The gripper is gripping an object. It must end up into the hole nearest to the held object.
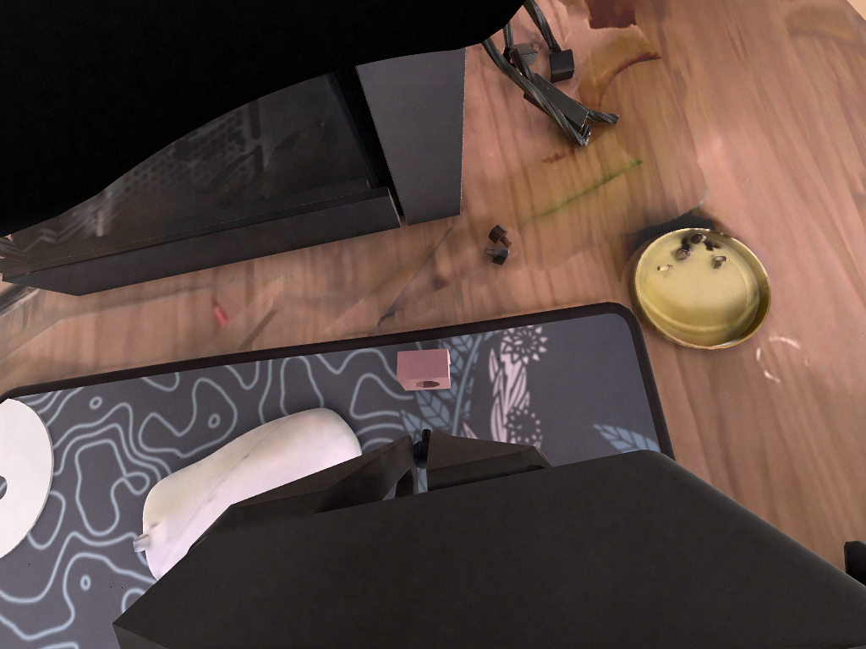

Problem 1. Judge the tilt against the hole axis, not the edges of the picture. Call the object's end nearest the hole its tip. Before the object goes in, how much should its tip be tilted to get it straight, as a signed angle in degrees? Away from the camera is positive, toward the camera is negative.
-24°

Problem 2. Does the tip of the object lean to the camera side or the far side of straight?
It leans to the far side, by 24°.
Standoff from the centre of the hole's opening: 18 mm

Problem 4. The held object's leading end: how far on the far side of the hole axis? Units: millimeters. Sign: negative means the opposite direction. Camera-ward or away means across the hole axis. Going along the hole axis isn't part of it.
+8

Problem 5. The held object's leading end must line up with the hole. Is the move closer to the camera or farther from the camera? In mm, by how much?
Closer, 8 mm
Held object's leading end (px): (426,431)
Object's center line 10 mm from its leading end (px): (425,454)
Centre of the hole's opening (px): (427,384)
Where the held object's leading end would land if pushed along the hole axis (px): (426,388)
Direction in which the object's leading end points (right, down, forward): [0.03, -0.63, 0.78]
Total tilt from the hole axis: 25 degrees
